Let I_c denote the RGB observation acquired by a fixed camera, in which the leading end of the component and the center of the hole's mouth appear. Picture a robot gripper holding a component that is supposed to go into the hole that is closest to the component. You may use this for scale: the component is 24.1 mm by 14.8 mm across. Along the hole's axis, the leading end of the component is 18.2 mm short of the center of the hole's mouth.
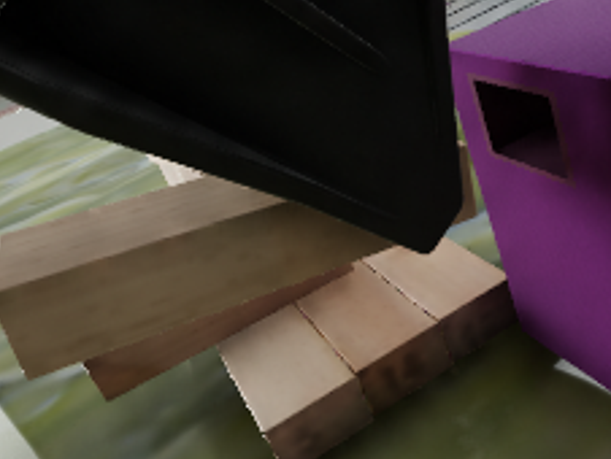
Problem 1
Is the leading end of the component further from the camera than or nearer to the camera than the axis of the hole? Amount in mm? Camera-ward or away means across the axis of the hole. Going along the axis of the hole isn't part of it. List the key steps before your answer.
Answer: Leading end at (444,163), hole at (518,127)
Gap along the axis ≈ 18.2 mm
Pushed straight in, it lands at (517,126)
Its miss has a component of 0.4 px further from the camera
Scale that way ≈ 2.31 px/mm
Offset = 0.4 / 2.31 = 0.2 mm
Answer: 0.2 mm further
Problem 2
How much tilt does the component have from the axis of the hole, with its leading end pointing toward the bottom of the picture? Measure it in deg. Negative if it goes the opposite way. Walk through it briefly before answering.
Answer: Leading end at (444,163)
50 mm back along its center line: (178,250)
If it were straight, that would be at (196,289)
The difference has a component of 43.1 px toward the top of the picture
At about 6.0 px/mm, that's 43.1 / 6.0 = 7.2 mm
Its rear end leans asin(7.2 / 50) = 8° that way, so its leading end points toward the bottom of the picture
Answer: 8
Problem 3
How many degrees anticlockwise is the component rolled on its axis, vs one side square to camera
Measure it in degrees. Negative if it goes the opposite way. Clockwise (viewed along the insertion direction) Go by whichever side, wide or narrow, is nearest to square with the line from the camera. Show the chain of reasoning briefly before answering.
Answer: Across its leading end, its midline runs from (438,128) to (450,197)
Square to the camera, that would run from (432,128) to (456,199)
So it's rolled about 23° clockwise
Answer: -23
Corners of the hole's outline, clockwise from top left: (472,79), (548,96), (568,179), (493,152)
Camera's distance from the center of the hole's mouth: 14.9 cm
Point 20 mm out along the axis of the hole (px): (437,168)
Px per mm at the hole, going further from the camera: 2.3
